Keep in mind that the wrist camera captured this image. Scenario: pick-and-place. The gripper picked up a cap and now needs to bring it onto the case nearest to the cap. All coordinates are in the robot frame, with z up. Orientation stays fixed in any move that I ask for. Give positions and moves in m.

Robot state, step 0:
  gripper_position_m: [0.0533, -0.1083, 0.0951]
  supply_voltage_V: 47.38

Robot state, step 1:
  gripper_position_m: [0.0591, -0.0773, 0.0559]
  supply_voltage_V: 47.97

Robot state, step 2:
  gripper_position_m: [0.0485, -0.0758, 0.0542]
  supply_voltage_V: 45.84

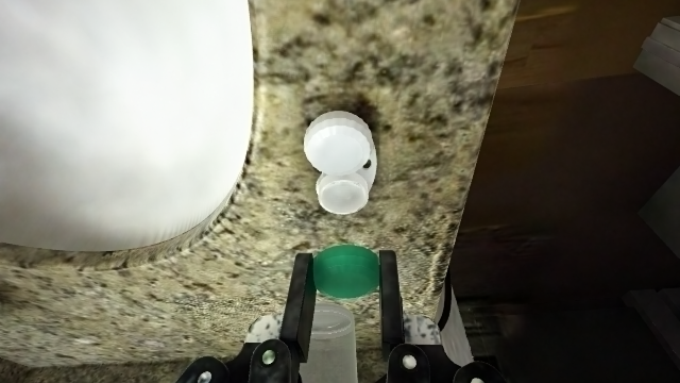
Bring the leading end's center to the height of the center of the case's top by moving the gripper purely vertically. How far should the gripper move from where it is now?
[0.0000, 0.0000, -0.0377]
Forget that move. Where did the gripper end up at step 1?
[0.0591, -0.0773, 0.0559]
